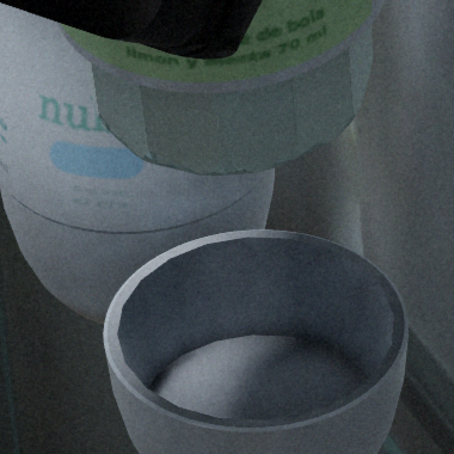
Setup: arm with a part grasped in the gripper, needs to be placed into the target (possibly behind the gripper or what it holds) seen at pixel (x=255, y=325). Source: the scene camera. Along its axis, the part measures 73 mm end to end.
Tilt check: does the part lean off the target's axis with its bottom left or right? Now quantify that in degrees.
right, 2.5°
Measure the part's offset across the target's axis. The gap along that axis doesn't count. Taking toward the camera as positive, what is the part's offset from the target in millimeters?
-1.2 mm
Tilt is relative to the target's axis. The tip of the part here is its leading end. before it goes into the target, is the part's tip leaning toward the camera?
no
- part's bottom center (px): x=231, y=80
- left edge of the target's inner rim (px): x=117, y=331
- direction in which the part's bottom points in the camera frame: [0.09, 0.72, 0.69]
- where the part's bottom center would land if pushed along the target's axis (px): x=243, y=321
